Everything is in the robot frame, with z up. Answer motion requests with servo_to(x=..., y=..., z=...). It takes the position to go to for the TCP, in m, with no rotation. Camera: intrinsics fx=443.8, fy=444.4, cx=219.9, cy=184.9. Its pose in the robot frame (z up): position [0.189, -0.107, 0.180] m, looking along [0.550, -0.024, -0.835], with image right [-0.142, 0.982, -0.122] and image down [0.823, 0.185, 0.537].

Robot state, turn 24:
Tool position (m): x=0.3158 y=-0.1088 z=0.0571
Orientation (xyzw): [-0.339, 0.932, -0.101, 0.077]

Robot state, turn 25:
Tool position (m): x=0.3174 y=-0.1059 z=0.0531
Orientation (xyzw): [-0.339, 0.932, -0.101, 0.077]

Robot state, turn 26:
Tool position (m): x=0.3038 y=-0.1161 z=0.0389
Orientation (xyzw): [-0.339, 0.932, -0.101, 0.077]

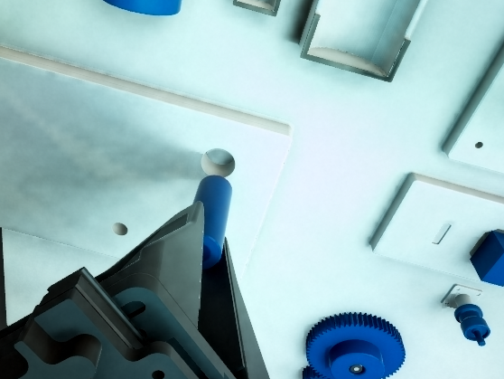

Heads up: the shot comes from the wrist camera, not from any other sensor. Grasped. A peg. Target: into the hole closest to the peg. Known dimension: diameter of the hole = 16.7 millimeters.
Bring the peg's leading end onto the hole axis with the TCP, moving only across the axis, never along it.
servo_to(x=0.3007, y=-0.1176, z=0.0389)

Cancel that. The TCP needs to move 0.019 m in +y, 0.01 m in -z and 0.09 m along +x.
servo_to(x=0.3938, y=-0.0971, z=0.0289)

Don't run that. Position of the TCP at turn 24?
x=0.3158 y=-0.1088 z=0.0571
